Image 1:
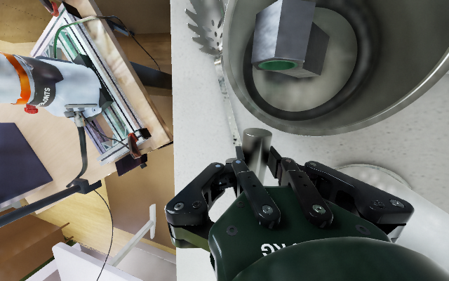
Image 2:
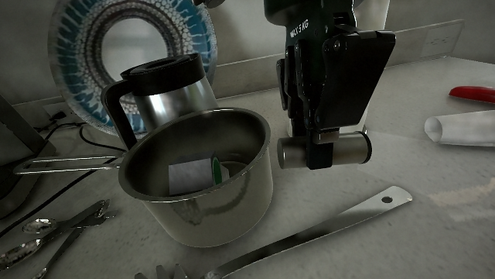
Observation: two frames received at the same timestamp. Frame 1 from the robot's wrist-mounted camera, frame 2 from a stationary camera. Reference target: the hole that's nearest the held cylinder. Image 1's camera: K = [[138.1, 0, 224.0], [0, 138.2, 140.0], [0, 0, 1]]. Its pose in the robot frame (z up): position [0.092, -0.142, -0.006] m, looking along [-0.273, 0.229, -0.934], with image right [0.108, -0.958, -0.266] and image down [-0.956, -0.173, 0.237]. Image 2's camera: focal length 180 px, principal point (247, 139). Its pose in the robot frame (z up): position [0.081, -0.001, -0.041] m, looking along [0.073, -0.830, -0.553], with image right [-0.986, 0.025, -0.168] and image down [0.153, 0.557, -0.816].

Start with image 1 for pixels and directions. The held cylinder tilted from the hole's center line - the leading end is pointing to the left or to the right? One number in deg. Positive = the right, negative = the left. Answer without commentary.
0
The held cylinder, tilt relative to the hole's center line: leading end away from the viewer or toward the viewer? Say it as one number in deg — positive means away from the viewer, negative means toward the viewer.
-7
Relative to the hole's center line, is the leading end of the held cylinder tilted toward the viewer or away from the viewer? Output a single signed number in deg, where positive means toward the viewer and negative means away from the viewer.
+7
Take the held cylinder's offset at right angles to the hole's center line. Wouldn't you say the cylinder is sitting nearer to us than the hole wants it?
Yes
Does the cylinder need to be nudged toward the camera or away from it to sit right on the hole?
Away from it
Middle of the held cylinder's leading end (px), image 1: (257, 131)
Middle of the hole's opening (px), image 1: (277, 66)
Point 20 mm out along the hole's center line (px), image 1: (274, 85)
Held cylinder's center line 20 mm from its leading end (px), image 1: (255, 148)
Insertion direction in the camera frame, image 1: [0.07, -0.96, -0.26]
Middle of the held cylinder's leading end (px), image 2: (279, 153)
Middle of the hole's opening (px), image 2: (217, 174)
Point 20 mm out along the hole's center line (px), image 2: (235, 171)
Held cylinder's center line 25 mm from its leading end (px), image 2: (304, 151)
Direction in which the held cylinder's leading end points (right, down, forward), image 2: [-1.00, 0.08, -0.02]
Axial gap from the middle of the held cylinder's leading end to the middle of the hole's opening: 69.9 mm
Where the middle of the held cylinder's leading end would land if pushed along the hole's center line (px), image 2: (211, 165)
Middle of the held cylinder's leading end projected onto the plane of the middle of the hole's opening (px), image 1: (267, 59)
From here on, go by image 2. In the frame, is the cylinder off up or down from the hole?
up
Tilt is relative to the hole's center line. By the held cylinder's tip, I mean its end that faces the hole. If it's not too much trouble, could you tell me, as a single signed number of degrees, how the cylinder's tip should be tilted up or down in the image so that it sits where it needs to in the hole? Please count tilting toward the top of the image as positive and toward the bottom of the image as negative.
-5°
